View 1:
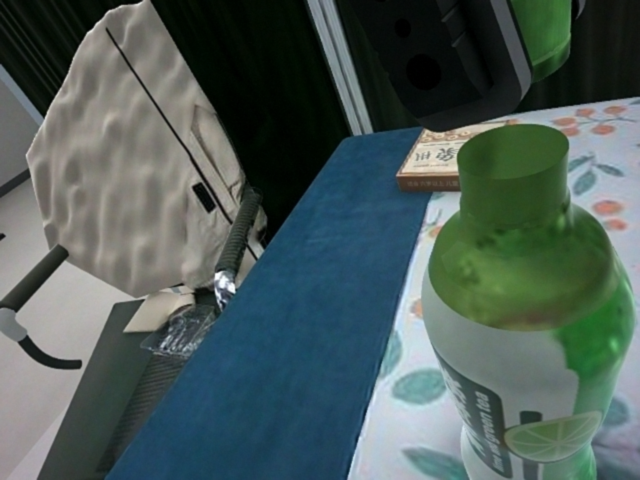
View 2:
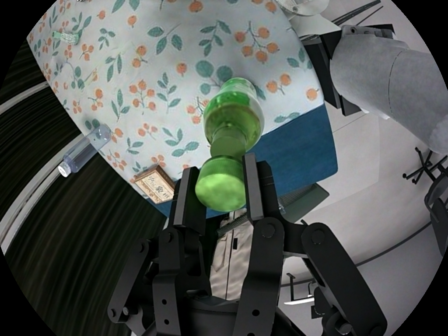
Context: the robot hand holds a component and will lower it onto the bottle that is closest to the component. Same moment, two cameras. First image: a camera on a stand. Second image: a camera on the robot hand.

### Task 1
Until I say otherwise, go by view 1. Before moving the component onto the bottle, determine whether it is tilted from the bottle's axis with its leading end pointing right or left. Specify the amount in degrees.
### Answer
left, 1°
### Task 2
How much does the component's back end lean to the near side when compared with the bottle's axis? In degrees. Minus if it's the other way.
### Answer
1
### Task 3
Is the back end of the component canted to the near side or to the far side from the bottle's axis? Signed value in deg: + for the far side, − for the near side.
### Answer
-1
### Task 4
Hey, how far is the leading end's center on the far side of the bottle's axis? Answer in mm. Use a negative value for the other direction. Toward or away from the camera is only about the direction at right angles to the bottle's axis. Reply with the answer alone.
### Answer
2.1
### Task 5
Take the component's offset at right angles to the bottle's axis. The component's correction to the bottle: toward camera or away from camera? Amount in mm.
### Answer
Toward camera, 2.1 mm.
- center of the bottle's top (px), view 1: [509, 148]
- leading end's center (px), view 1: [489, 66]
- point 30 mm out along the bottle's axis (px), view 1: [501, 21]
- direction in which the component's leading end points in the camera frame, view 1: [0.33, 0.72, 0.61]
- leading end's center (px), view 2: [224, 175]
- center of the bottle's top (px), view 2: [227, 152]
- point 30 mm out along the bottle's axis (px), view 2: [222, 181]
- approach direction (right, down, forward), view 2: [0.11, -0.62, 0.78]
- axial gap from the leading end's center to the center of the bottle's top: 20.6 mm
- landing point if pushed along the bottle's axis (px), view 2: [228, 156]
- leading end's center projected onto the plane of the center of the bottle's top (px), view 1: [496, 146]
